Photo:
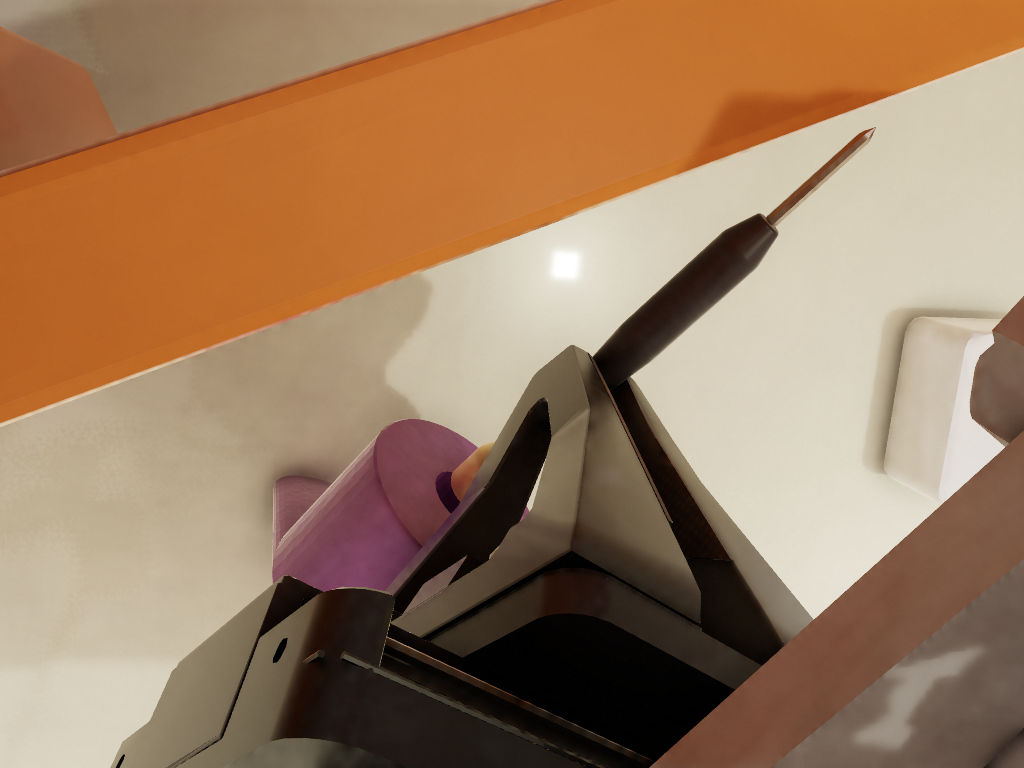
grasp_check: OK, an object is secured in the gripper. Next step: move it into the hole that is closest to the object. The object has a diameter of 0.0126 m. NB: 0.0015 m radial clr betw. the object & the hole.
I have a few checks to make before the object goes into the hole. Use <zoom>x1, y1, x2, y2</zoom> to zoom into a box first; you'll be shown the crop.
<zoom>410, 450, 510, 550</zoom>
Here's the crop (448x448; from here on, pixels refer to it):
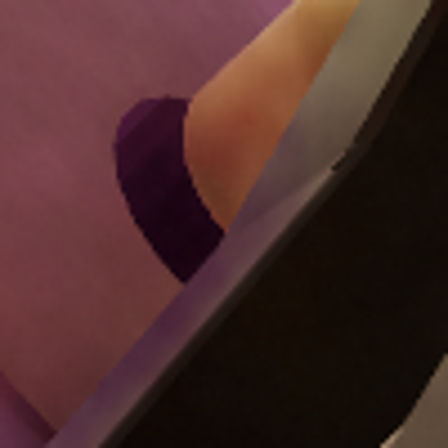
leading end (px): (266, 193)
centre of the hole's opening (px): (236, 219)
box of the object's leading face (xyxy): [168, 92, 363, 298]
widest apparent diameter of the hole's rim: 306 px
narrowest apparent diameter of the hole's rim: 160 px
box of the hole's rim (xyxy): [113, 96, 354, 347]
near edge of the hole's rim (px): (175, 277)
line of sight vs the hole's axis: 59 degrees
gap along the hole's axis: 0.5 mm
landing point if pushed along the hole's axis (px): (260, 199)

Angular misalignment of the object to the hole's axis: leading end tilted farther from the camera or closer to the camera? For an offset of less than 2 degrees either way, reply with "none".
farther

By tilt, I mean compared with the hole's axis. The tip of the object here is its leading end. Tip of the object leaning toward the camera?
No

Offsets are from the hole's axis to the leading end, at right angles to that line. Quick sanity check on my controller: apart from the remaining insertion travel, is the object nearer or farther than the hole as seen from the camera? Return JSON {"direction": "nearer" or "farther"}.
{"direction": "farther"}
